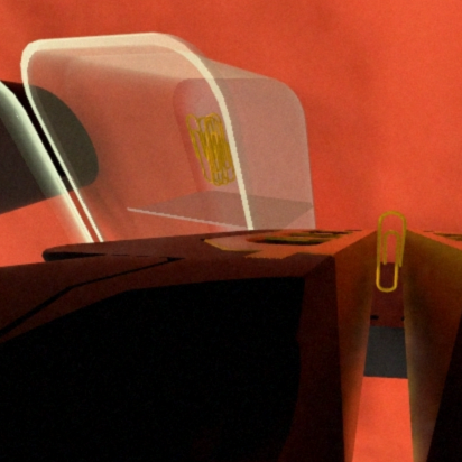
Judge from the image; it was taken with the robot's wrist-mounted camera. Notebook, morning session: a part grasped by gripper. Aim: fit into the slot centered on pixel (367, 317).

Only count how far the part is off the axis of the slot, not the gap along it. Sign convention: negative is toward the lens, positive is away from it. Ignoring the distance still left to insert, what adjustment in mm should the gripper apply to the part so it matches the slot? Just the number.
-2
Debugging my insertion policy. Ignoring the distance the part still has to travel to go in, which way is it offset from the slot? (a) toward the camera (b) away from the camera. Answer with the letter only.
b
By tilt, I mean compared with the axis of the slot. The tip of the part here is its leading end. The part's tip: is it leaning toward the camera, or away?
away
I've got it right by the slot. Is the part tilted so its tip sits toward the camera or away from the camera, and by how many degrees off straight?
Tip away from the camera, 10°
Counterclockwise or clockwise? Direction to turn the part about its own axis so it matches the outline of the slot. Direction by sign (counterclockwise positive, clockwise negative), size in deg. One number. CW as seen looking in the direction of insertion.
1
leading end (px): [386, 291]
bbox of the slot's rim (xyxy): [356, 314, 378, 319]
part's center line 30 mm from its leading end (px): [389, 224]
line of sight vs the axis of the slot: 48°
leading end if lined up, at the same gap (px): [367, 294]
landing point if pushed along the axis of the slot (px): [385, 313]
